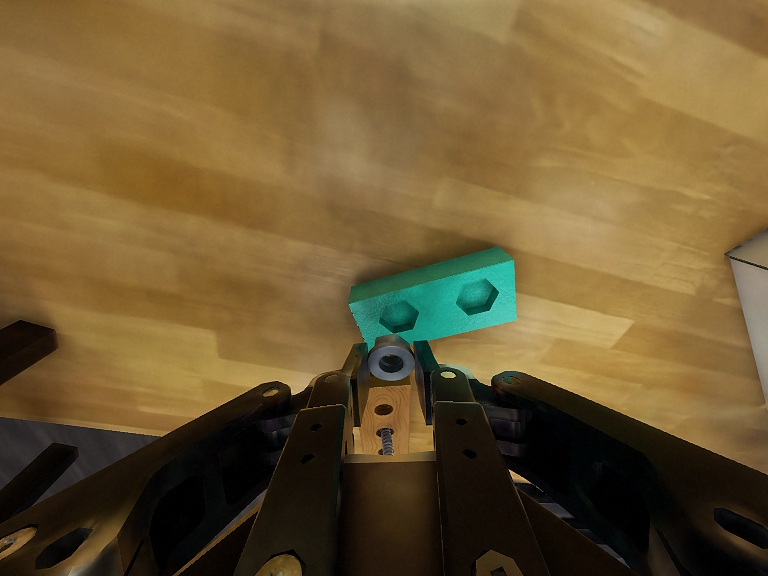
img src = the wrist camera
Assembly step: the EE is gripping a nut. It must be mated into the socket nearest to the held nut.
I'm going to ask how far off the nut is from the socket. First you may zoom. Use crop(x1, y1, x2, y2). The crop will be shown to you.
crop(350, 290, 460, 400)
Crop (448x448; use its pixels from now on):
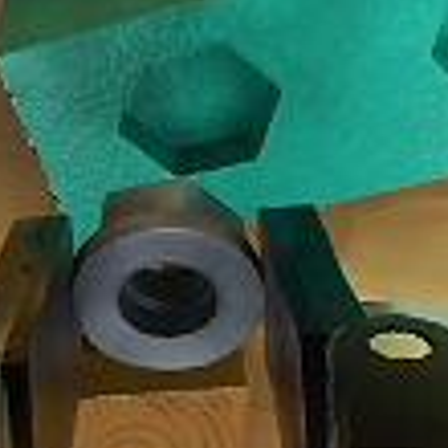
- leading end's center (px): [165, 234]
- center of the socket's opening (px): [197, 111]
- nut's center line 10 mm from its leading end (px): [167, 290]
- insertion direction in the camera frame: [-0.02, -0.49, 0.87]
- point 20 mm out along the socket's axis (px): [208, 205]
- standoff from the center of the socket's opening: 17.6 mm
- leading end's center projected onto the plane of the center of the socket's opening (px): [160, 151]
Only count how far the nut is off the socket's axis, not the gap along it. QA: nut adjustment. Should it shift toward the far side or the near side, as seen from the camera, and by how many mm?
Near side, 6.6 mm
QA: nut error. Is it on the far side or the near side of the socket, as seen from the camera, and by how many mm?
Far side, 6.6 mm
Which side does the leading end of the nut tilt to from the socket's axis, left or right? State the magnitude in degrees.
right, 1.1°
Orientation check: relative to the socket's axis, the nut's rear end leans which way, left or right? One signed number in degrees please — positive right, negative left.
-1.1
